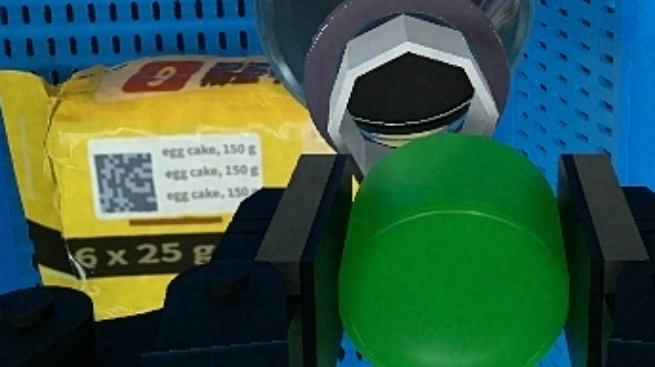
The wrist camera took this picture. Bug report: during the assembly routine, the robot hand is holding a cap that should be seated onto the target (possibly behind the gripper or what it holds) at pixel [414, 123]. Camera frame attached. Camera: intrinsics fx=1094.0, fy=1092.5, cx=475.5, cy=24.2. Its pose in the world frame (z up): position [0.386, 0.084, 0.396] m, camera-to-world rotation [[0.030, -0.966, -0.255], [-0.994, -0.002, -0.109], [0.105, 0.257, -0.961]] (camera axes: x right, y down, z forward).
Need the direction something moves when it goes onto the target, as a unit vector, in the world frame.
[0.00, 0.00, -1.00]
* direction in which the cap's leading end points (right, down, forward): [-0.01, -0.36, 0.93]
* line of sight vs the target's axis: 20.3°
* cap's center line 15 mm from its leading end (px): (453, 287)
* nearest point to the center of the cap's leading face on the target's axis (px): (416, 140)
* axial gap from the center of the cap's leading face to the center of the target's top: 6.8 mm

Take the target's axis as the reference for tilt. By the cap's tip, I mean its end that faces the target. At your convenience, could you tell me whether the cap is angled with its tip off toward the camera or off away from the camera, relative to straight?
Toward

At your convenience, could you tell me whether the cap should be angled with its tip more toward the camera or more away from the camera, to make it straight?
Away

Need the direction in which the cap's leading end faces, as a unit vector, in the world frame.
[0.11, -0.09, -0.99]

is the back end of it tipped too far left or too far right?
left
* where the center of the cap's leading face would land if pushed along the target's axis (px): (451, 207)

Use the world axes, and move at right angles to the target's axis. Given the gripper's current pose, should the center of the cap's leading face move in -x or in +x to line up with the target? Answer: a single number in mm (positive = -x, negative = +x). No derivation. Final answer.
-13.5

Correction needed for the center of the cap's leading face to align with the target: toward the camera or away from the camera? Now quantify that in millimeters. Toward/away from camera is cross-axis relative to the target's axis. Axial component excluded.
toward, 14.3 mm
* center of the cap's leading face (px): (455, 226)

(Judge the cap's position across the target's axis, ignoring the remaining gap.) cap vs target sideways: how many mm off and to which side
3.3 mm, right

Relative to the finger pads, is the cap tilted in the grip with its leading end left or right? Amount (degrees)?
right, 0.2°

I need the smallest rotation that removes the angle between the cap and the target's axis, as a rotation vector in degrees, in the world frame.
[5, 7, 0]
